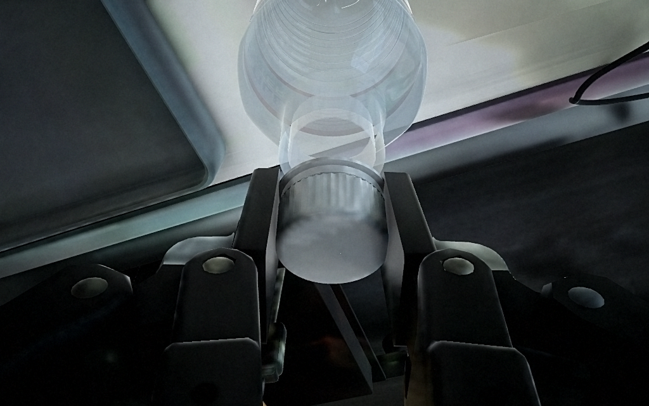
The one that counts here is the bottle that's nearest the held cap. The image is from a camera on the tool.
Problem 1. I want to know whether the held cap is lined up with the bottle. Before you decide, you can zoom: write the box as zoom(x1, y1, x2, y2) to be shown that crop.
zoom(230, 80, 440, 290)
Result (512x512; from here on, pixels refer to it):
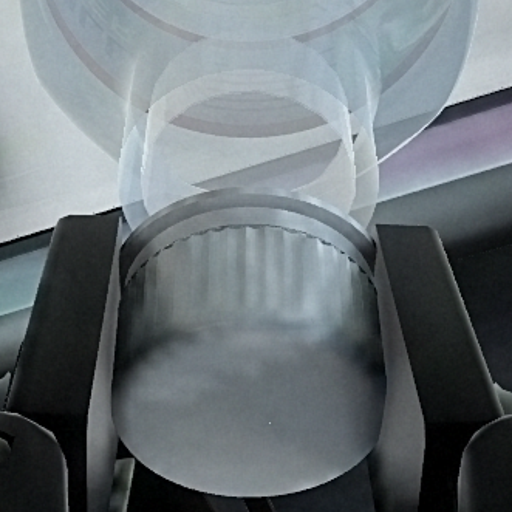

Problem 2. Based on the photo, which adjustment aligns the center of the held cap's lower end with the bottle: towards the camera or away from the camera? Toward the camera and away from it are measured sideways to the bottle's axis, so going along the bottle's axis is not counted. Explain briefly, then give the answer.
Leading end at (249, 289), bottle at (248, 186)
Gap along the axis ≈ 11.2 mm
Pushed straight on, it lands at (249, 224)
Its miss has a component of 38.0 px away from the camera
Scale that way ≈ 8.04 px/mm
Offset = 38.0 / 8.04 = 4.7 mm
Final answer: Towards

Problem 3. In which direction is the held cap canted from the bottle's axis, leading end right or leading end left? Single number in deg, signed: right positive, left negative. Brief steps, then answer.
Leading end at (249, 289)
10 mm back along its center line: (250, 365)
If it were straight, that would be at (248, 354)
The difference has a component of 1.3 px right
At about 10.81 px/mm, that's 1.3 / 10.81 = 0.1 mm
Its tail end leans asin(0.1 / 10) = 1° that way, so its leading end points left
Final answer: -1

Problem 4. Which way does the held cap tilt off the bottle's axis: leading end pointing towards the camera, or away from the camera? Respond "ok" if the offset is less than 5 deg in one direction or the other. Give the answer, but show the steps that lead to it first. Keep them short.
Leading end at (249, 289)
10 mm back along its center line: (250, 365)
If it were straight, that would be at (248, 354)
The difference has a component of 11.0 px away from the camera
At about 8.25 px/mm, that's 11.0 / 8.25 = 1.3 mm
Its tail end leans asin(1.3 / 10) = 7° that way, so its leading end points towards the camera
Final answer: Towards

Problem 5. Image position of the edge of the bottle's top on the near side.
(248, 90)

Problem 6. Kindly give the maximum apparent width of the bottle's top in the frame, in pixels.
215 px

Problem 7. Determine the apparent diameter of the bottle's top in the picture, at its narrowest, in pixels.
180 px

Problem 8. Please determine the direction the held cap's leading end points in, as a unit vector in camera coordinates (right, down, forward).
[0.00, -0.71, 0.70]
